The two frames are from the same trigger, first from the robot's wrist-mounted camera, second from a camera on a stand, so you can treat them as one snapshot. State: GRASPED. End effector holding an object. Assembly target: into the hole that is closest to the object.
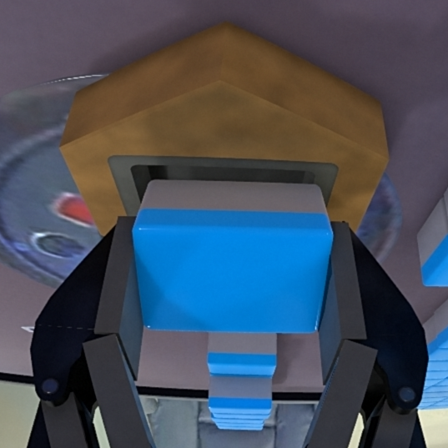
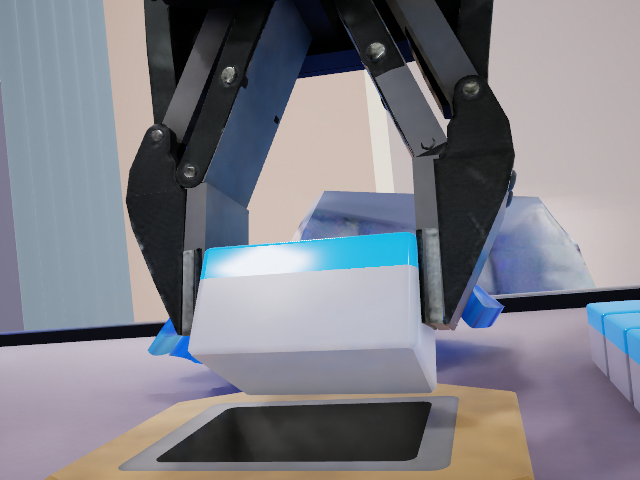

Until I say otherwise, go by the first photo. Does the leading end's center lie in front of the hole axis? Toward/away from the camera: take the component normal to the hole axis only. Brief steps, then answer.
The first photo: leading end at (233, 231), hole at (223, 202)
The second photo: leading end at (317, 375), hole at (304, 429)
Let g be the gap along the axis, d the offset away from the first photo's camera, and s the offset to the right in the first photo
s ≈ 3.7 mm
In the first photo it looks 8.8 mm out along the axis: 0.86 g + 0.51 d - 0.01 s = 8.8
In the second photo it looks 11.6 mm out along the axis: 0.96 g - 0.27 d - 0.1 s = 11.6
Solving: g = 11.8 mm, d = -2.5 mm
So: yes

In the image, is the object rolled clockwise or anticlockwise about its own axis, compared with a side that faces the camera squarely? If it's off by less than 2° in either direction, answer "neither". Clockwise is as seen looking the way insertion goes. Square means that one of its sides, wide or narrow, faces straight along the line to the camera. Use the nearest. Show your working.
Across its leading end, its midline runs from (151, 229) to (314, 234)
Square to the camera, that would run from (151, 229) to (314, 234)
So it's rolled about 0°
So: neither

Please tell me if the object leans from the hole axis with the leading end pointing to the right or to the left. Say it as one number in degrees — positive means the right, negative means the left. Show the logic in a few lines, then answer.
Leading end at (233, 231)
20 mm back along its center line: (231, 270)
If it were straight, that would be at (230, 292)
The difference has a component of 0.3 px to the right
At about 3.49 px/mm, that's 0.3 / 3.49 = 0.1 mm
Its back end leans asin(0.1 / 20) = 0° that way
So: 0

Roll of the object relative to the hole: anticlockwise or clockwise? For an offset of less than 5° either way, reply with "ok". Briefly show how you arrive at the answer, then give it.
Across its leading end, its midline runs from (151, 229) to (314, 234)
Matched to the hole, that would run from (151, 230) to (314, 233)
So it's rolled about 0°
So: ok

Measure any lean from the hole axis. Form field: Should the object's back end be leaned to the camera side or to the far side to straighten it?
The back end should be leaned 30° to the far side.

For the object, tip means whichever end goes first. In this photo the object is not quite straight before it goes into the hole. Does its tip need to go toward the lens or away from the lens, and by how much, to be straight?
Toward the lens, 30°
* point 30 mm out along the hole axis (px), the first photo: (217, 288)
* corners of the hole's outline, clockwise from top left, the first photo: (128, 164), (316, 171), (300, 234), (148, 228)
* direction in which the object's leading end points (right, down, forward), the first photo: [-0.05, -0.56, 0.83]
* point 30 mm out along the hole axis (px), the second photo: (291, 299)
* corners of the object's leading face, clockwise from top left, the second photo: (182, 353), (417, 345), (438, 394), (245, 396)
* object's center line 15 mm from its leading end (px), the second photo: (321, 314)
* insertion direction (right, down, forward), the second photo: [0.10, 0.99, -0.01]
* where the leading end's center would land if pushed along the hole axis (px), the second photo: (323, 425)
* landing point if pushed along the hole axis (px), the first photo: (234, 199)
